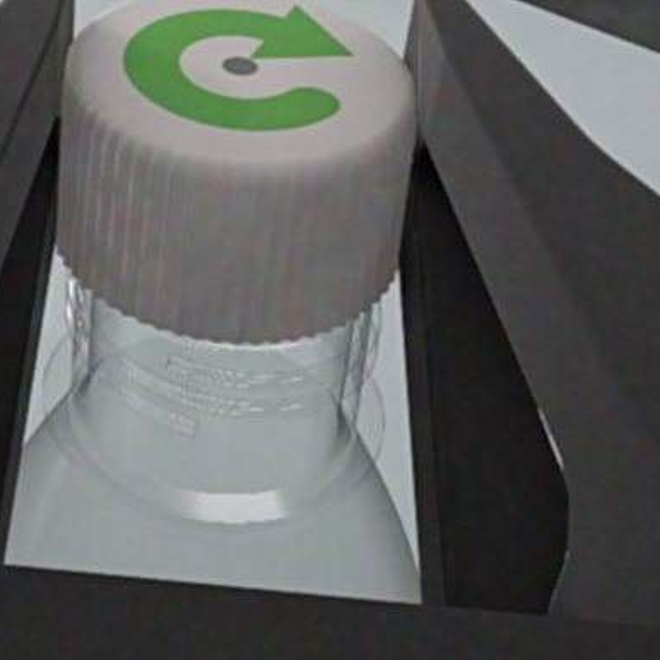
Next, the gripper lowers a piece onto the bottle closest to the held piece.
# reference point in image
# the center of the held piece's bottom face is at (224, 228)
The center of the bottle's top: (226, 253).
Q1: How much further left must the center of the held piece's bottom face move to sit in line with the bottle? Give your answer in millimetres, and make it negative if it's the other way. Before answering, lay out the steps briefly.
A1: Bottom at (224, 228), bottle at (226, 253)
Gap along the axis ≈ 3.8 mm
Pushed straight on, it lands at (220, 263)
Its miss has a component of 5.0 px left
Scale that way ≈ 10.99 px/mm
Offset = 5.0 / 10.99 = 0.5 mm
=> -0.5

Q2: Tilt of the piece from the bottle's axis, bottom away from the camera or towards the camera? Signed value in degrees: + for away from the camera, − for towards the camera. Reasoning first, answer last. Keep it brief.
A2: Bottom at (224, 228)
10 mm back along its center line: (233, 134)
If it were straight, that would be at (233, 134)
The difference has a component of 0.5 px towards the camera
At about 6.13 px/mm, that's 0.5 / 6.13 = 0.1 mm
Its tail end leans asin(0.1 / 10) = 1° that way, so its bottom points away from the camera
=> 1

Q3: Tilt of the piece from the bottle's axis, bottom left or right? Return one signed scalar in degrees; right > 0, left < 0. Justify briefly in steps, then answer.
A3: Bottom at (224, 228)
10 mm back along its center line: (233, 134)
If it were straight, that would be at (233, 134)
The difference has a component of 0.5 px right
At about 11.45 px/mm, that's 0.5 / 11.45 = 0.0 mm
Its tail end leans asin(0.0 / 10) = 0° that way
=> 0

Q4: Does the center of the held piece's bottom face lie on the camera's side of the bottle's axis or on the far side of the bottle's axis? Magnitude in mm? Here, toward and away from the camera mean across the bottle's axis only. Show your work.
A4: Bottom at (224, 228), bottle at (226, 253)
Gap along the axis ≈ 3.8 mm
Pushed straight on, it lands at (220, 263)
Its miss has a component of 10.1 px towards the camera
Scale that way ≈ 6.61 px/mm
Offset = 10.1 / 6.61 = 1.5 mm
=> camera's side, 1.5 mm

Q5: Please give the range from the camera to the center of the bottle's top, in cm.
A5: 15.9 cm
